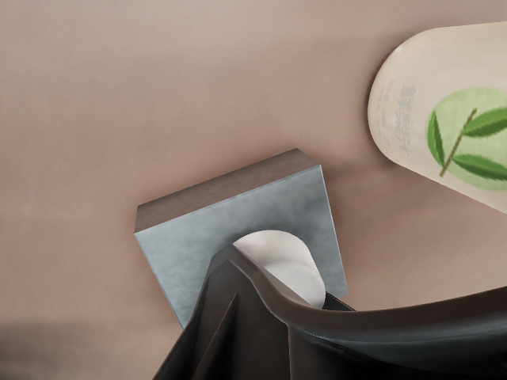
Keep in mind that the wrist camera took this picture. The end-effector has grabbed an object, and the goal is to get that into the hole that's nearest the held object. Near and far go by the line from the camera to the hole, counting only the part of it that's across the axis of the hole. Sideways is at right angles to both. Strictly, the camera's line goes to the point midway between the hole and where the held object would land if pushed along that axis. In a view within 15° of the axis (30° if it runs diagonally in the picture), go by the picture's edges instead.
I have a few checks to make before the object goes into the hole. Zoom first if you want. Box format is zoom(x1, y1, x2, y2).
zoom(130, 140, 350, 360)
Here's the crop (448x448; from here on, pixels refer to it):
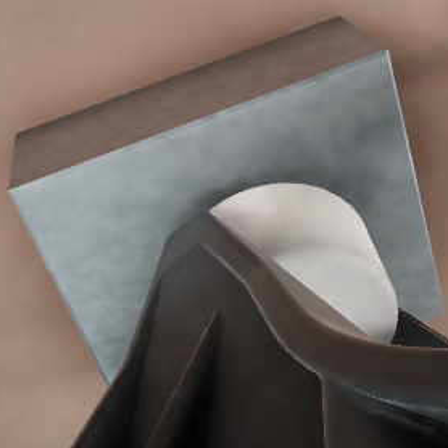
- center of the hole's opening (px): (283, 270)
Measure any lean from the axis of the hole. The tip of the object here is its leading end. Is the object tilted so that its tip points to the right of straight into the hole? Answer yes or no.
yes
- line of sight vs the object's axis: 42°
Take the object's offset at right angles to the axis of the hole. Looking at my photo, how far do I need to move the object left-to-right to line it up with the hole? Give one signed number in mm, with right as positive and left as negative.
+1.1 mm
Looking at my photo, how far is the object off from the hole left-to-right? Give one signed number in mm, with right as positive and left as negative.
-1.1 mm
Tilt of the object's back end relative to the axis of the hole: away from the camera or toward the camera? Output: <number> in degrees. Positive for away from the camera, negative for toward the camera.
4
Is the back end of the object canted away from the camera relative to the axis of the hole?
yes
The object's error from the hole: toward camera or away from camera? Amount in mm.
Toward camera, 9.4 mm.
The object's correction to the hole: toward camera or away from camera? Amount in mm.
Away from camera, 9.4 mm.
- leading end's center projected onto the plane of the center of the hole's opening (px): (263, 240)
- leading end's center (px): (274, 263)
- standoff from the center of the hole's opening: 8.6 mm
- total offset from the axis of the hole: 9.5 mm
